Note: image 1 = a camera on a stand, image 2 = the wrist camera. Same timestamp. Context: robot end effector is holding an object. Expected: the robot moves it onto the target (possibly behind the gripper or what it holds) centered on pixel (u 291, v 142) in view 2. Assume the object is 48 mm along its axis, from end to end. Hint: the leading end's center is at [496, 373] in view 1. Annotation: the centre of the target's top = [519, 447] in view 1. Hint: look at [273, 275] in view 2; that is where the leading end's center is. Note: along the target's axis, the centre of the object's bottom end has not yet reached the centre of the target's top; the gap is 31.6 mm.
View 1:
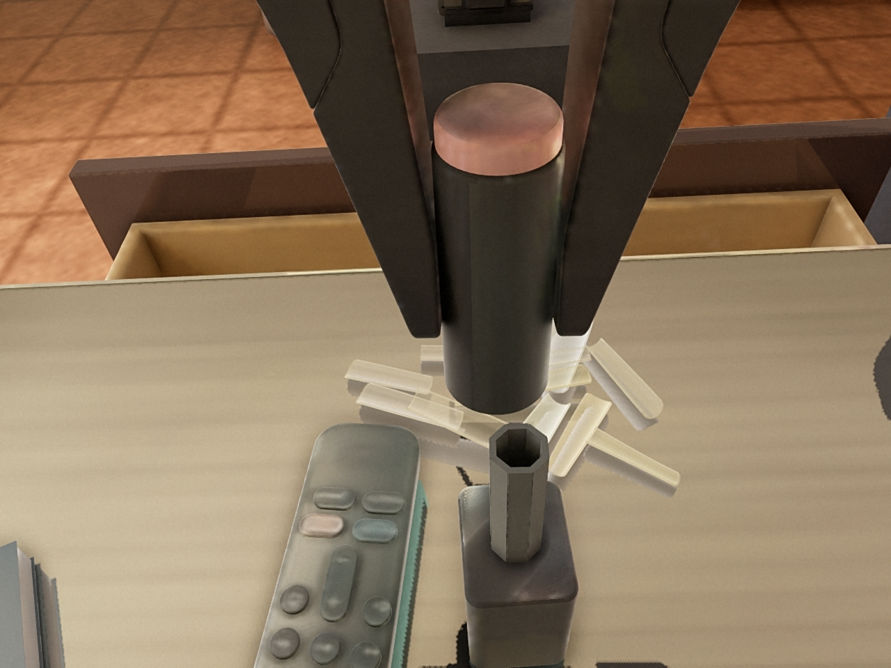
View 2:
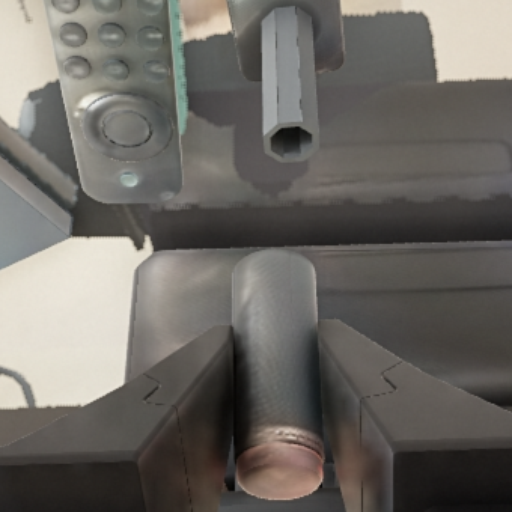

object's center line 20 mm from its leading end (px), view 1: [496, 283]
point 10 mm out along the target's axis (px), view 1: [520, 418]
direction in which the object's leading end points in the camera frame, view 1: [0.05, 0.69, 0.72]
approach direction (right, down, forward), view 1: [0.05, 0.68, 0.73]
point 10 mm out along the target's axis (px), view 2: [292, 175]
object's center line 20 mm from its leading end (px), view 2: [275, 356]
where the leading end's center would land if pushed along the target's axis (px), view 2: [271, 165]
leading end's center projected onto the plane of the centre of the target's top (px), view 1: [496, 476]

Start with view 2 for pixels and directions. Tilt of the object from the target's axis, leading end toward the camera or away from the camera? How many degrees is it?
1° away

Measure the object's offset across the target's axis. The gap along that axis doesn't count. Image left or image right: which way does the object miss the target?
Image left

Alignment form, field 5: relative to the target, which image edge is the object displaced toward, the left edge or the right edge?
Left edge

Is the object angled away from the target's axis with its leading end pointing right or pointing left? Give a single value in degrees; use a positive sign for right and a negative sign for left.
0

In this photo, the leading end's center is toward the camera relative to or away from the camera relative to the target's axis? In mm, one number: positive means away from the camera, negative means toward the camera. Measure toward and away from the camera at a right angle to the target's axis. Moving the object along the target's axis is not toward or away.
6.8

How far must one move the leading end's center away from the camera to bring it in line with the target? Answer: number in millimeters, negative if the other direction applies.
-6.8
